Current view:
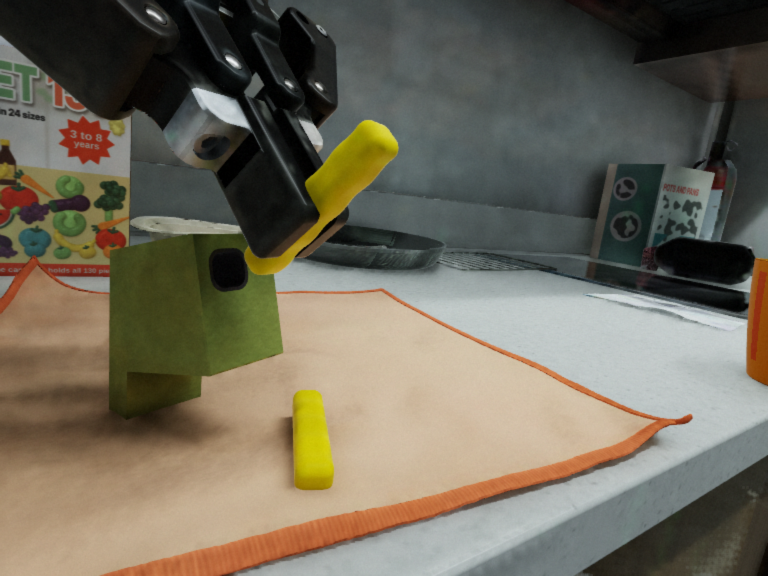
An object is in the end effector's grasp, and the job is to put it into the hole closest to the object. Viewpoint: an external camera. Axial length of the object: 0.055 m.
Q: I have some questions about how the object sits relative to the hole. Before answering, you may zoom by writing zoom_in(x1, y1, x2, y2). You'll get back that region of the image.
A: zoom_in(190, 150, 410, 370)
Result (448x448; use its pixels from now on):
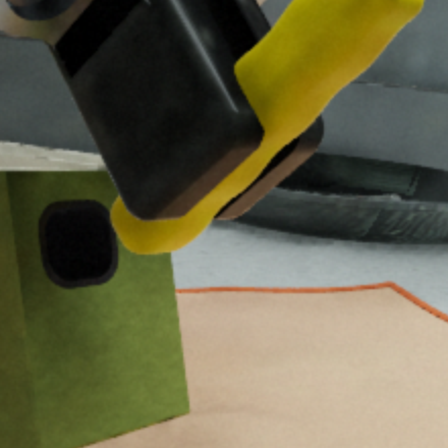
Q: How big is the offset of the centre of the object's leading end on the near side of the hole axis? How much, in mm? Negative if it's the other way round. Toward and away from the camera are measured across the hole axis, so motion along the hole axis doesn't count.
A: 0.2
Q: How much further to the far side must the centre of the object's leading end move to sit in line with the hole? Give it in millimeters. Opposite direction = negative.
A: 0.2
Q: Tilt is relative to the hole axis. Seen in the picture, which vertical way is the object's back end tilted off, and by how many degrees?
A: Up, 30°
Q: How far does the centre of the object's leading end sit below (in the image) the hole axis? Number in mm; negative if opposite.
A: 0.1
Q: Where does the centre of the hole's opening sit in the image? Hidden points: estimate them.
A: (80, 243)
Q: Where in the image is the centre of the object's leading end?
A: (138, 236)
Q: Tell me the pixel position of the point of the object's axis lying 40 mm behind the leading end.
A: (315, 49)
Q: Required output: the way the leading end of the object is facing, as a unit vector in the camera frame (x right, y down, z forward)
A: [-0.68, 0.56, 0.47]
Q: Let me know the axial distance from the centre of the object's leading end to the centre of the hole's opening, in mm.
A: 12.8 mm
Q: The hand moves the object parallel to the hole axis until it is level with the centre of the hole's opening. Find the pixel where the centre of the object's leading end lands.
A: (79, 244)
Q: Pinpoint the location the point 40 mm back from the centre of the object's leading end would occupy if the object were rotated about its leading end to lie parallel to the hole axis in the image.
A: (368, 207)
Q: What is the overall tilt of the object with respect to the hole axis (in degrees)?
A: 30°
